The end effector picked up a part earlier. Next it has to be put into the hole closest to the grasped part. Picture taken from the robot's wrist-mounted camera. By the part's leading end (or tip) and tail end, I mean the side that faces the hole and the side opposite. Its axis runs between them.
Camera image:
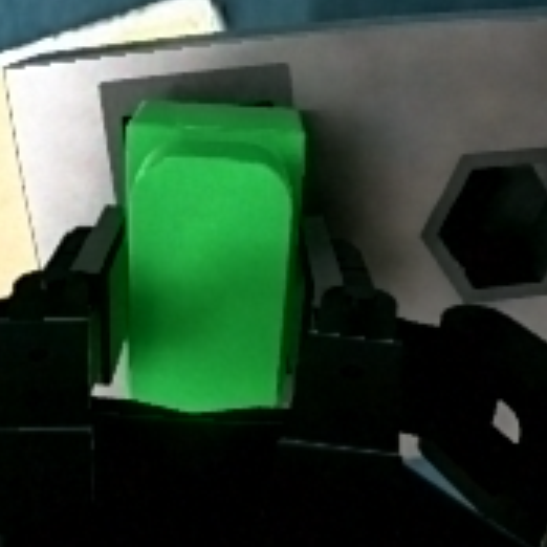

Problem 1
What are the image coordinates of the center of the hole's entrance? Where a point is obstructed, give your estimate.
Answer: (214, 252)

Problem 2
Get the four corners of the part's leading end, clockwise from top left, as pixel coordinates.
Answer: (142, 100), (297, 108), (275, 379), (139, 372)

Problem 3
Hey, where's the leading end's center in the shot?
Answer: (212, 249)

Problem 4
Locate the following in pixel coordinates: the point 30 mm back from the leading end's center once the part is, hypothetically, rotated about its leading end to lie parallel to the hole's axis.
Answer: (194, 309)

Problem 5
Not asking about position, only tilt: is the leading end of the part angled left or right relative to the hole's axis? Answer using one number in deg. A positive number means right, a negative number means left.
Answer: -4.1

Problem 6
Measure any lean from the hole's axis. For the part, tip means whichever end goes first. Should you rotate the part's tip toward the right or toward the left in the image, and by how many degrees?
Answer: Toward the right, 4.1°

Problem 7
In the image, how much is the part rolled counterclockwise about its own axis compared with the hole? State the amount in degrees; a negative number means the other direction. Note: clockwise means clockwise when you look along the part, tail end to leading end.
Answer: -9.4

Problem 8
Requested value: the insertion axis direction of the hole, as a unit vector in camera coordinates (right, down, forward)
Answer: [0.05, -0.27, 0.96]

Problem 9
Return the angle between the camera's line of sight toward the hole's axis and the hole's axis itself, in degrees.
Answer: 22.1 deg

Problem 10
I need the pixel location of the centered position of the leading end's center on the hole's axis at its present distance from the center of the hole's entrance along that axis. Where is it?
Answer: (212, 257)

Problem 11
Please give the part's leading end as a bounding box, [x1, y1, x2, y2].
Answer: [139, 100, 297, 379]

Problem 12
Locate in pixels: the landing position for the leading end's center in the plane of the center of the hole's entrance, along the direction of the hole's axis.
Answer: (214, 244)
